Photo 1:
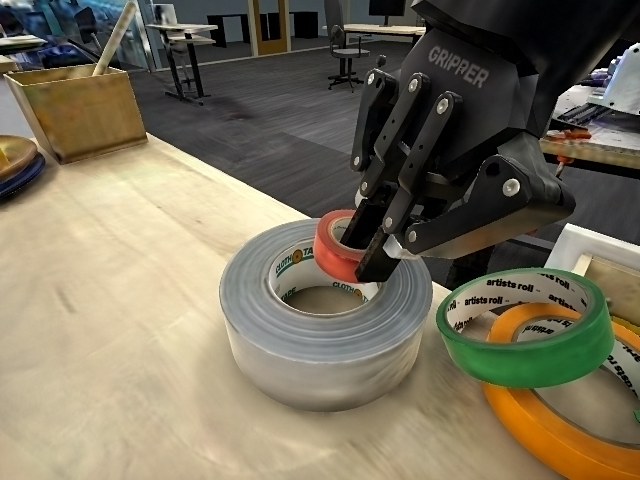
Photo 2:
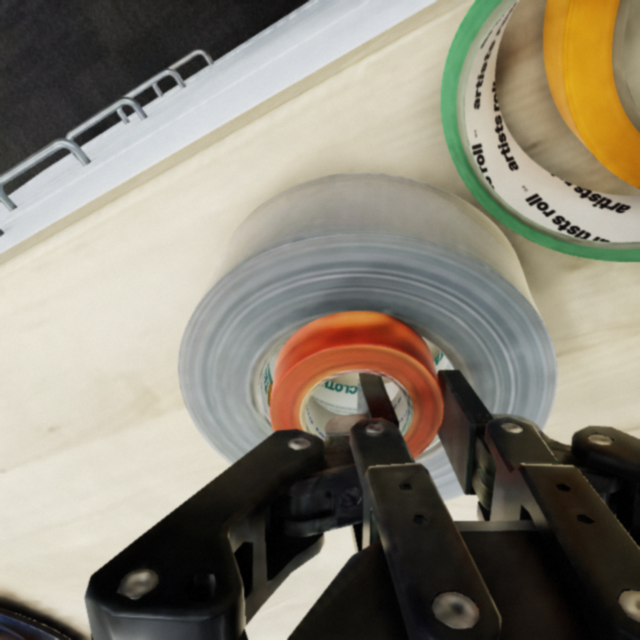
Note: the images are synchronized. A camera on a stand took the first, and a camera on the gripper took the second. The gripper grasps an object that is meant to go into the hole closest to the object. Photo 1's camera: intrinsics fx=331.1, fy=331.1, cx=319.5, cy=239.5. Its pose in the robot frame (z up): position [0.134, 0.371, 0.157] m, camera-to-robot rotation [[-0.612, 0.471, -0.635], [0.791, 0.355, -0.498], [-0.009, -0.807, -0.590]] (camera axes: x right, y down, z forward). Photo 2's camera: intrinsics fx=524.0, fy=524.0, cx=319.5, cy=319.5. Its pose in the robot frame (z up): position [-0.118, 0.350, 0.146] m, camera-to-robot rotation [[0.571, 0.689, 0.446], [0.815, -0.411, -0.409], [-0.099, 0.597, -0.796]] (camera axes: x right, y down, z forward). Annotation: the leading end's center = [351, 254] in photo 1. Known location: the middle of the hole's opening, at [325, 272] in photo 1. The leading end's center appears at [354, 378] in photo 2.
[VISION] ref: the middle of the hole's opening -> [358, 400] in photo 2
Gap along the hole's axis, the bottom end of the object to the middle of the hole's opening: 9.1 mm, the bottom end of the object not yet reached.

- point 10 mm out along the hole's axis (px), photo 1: [325, 260]
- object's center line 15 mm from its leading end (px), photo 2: [357, 407]
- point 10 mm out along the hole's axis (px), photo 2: [357, 420]
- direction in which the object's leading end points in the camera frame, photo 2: [-0.01, -0.51, 0.86]
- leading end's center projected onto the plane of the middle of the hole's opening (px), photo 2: [355, 361]
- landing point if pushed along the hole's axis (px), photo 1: [351, 264]
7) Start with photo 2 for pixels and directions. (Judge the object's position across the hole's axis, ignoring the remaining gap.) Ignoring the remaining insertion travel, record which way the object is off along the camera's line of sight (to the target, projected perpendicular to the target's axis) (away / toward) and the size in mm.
Toward, 19 mm
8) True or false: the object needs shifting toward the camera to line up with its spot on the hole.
False
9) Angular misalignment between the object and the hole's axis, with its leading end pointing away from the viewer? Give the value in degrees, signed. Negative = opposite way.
6
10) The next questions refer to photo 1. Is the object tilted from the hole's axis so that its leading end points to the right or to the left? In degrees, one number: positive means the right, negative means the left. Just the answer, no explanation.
-8
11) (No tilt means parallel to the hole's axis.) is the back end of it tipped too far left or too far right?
right
